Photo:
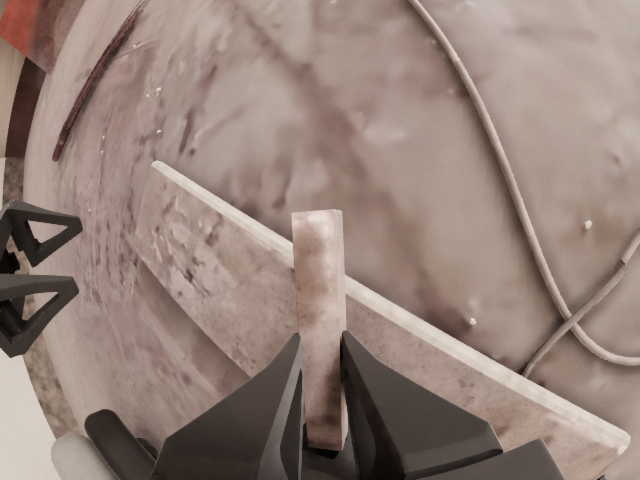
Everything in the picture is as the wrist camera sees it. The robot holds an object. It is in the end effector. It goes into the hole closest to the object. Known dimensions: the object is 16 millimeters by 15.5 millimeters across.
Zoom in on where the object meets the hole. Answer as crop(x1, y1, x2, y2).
crop(210, 310, 380, 480)
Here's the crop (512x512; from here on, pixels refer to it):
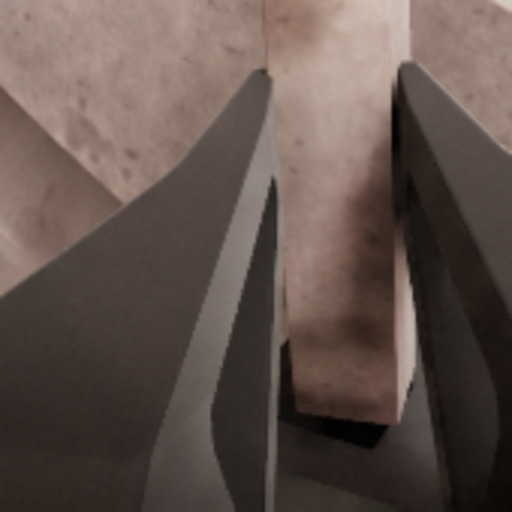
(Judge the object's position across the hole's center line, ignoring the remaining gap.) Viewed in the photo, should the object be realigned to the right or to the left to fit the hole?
Left
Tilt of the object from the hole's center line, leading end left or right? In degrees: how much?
1° right
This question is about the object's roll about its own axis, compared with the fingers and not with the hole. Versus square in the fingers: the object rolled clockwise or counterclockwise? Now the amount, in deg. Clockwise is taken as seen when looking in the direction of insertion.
15° clockwise
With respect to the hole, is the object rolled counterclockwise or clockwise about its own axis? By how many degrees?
12° counterclockwise
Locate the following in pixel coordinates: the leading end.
(357, 389)
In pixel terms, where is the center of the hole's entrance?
(344, 402)
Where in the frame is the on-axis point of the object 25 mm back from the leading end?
(352, 271)
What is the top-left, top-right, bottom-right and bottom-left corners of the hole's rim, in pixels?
(320, 358), (415, 384), (372, 450), (270, 417)
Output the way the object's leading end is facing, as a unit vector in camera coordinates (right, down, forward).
[0.05, 1.00, 0.06]
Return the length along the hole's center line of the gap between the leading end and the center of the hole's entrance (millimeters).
2
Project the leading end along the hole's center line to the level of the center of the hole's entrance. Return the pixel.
(357, 397)
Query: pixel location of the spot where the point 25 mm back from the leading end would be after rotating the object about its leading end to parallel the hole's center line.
(356, 272)
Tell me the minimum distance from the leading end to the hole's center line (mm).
2
